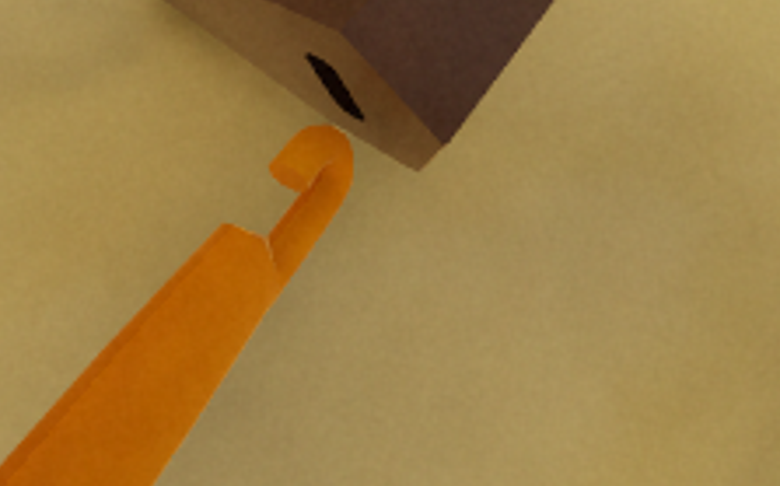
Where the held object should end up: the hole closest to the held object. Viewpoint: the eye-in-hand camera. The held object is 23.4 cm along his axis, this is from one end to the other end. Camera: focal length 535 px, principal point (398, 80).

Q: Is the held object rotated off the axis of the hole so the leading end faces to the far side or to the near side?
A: far side
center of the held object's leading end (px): (343, 141)
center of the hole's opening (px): (336, 88)
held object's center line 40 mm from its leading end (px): (169, 366)
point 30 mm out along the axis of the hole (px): (205, 237)
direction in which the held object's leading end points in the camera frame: [0.44, -0.58, 0.69]
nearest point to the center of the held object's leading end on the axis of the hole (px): (315, 113)
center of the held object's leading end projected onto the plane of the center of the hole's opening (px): (363, 117)
